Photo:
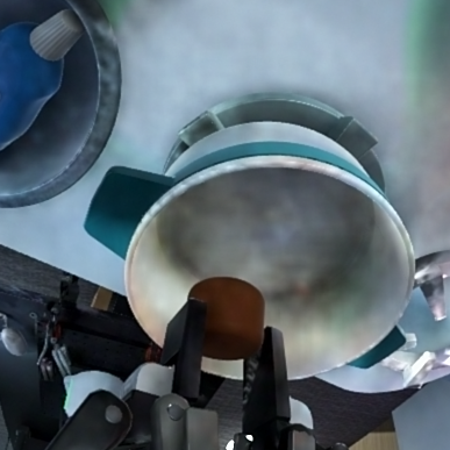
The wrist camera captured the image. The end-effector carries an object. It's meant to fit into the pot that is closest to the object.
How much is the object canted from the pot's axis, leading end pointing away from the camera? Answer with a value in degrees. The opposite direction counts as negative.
-14.5
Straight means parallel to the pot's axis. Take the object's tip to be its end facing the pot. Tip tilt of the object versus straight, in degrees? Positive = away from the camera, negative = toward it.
-14.5°
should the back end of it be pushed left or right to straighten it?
right
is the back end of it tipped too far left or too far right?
left
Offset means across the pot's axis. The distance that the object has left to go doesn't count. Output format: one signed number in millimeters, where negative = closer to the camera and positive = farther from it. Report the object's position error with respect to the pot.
-6
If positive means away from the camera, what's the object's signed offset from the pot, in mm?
-6 mm
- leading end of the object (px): x=227, y=294
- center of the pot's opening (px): x=271, y=299
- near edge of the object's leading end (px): x=223, y=273
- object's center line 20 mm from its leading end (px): x=221, y=339
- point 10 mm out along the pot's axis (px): x=272, y=317
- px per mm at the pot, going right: 2.4
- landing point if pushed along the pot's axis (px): x=227, y=289
